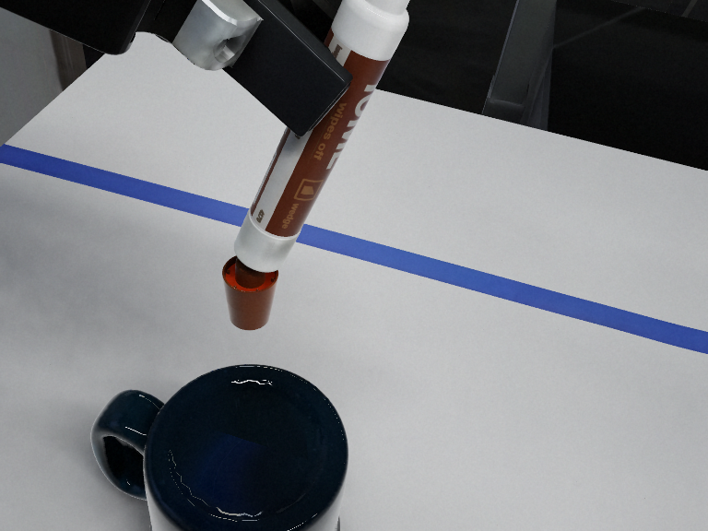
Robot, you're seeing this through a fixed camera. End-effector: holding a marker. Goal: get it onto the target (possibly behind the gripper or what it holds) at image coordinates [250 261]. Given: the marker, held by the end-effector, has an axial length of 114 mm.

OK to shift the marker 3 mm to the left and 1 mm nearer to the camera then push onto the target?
Not yet. Tilt the marker's top 17° to the left, pivoting on its leading end. Then make that move, and slide it straight on.
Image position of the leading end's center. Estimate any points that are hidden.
[259, 252]
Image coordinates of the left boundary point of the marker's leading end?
[233, 246]
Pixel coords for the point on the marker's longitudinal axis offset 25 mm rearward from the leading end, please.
[285, 198]
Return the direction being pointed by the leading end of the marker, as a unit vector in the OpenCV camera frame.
[-0.41, 0.66, 0.63]
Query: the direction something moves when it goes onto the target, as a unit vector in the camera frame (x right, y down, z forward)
[-0.12, 0.70, 0.71]
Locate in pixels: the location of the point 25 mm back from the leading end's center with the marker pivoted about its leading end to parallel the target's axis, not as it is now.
[261, 194]
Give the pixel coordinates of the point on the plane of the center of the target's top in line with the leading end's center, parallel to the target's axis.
[259, 259]
